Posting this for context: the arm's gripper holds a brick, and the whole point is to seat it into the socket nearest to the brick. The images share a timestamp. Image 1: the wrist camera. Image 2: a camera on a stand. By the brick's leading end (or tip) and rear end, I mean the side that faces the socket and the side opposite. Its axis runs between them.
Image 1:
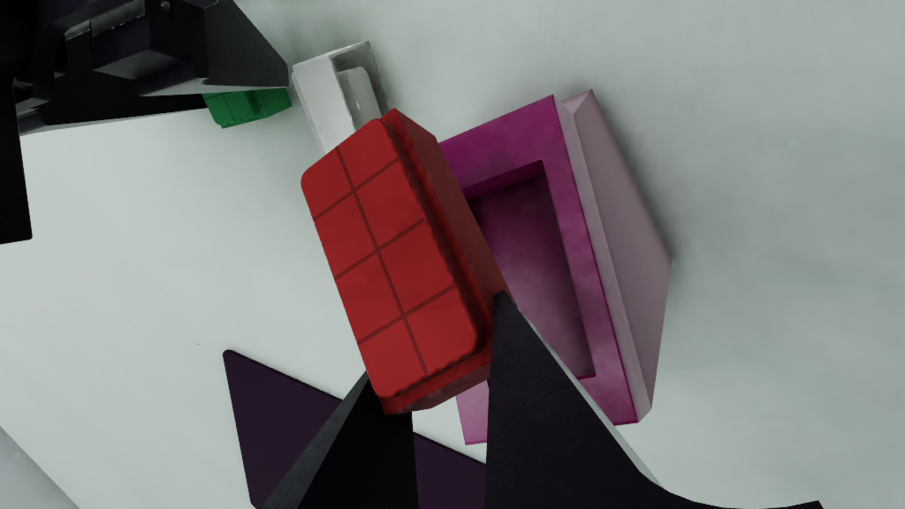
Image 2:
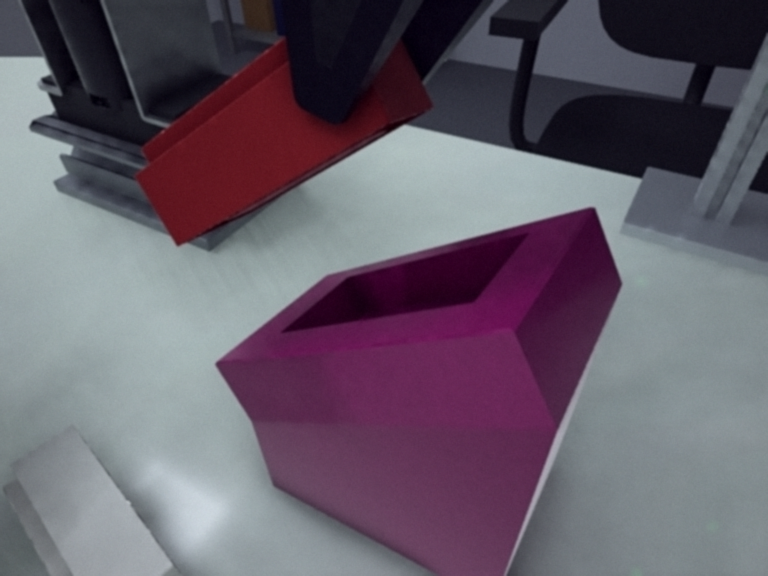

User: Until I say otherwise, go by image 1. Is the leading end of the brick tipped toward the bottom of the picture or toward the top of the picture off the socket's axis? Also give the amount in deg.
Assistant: Down, 4.8 deg

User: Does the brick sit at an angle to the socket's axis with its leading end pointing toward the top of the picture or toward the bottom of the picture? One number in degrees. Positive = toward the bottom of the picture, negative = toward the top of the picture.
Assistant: 4.8

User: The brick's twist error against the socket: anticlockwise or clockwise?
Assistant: The twist error is anticlockwise.

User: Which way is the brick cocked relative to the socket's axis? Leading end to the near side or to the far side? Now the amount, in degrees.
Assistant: Far side, 0.8 deg

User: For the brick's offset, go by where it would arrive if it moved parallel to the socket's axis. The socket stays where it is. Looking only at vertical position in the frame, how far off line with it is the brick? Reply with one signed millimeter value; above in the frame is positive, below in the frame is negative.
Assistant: +1 mm

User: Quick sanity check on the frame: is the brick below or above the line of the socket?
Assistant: Above

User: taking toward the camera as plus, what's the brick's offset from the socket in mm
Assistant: -9 mm

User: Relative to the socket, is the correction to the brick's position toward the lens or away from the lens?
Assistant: Toward the lens
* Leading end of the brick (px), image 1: [432, 265]
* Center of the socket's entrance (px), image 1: [515, 277]
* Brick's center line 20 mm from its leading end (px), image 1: [388, 253]
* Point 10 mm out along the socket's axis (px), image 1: [502, 276]
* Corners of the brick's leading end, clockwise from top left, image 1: [346, 197], [434, 134], [539, 352], [429, 409]
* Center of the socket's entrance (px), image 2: [395, 286]
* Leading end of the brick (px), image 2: [303, 178]
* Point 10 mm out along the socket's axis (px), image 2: [378, 253]
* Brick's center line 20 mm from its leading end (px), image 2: [261, 100]
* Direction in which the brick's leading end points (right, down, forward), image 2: [0.46, 0.86, 0.20]
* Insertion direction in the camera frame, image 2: [0.43, 0.86, 0.28]
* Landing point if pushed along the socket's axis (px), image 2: [369, 303]
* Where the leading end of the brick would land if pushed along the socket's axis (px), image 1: [490, 272]
